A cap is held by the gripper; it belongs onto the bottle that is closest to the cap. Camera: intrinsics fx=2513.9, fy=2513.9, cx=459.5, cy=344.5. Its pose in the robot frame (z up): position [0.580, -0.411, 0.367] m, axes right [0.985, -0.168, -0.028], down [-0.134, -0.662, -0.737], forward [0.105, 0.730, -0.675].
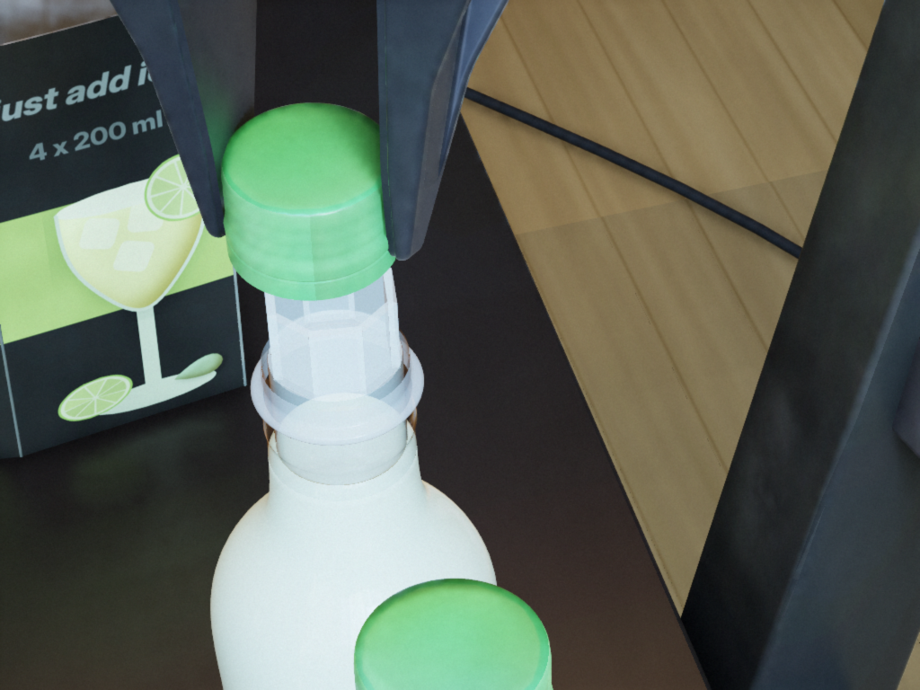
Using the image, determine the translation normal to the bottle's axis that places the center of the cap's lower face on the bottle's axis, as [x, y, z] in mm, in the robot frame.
[1.4, -3.7, 0.0]
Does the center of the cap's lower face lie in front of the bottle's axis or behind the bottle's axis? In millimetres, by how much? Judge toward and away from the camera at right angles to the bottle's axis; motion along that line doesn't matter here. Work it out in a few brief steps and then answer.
Bottom at (314, 240), bottle at (329, 291)
Gap along the axis ≈ 7.0 mm
Pushed straight on, it lands at (317, 277)
Its miss has a component of 15.8 px away from the viewer
Scale that way ≈ 4.42 px/mm
Offset = 15.8 / 4.42 = 3.6 mm
=> 3.6 mm behind
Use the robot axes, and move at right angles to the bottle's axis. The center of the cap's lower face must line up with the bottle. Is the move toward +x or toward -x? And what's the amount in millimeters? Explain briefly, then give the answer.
Move to the right ≈ 1.6 mm, along [1.00, -0.07, 0.00]
Move away from the viewer ≈ -3.6 mm, along [0.07, 1.00, 0.00]
x: 1.6 × 1.0 + -3.6 × 0.07 = 1.3 mm
=> 1.3 mm +x
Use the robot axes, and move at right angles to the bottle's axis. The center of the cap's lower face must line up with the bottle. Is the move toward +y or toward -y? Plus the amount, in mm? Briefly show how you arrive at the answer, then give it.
Move to the right ≈ 1.6 mm, along [1.00, -0.07, 0.00]
Move away from the viewer ≈ -3.6 mm, along [0.07, 1.00, 0.00]
y: 1.6 × -0.07 + -3.6 × 1.0 = -3.7 mm
=> 3.7 mm -y
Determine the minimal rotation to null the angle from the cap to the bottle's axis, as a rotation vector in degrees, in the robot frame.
[-3, 0, 0]
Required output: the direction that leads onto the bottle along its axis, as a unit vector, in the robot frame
[0.00, 0.00, -1.00]
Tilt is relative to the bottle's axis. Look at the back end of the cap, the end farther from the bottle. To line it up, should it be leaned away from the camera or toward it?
Away
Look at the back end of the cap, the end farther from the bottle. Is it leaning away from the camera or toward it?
Toward it
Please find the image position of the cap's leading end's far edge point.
(309, 183)
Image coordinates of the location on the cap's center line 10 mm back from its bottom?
(310, 189)
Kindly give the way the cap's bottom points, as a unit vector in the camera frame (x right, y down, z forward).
[0.02, 0.70, 0.71]
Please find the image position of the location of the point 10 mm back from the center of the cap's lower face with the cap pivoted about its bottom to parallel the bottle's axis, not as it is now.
(309, 187)
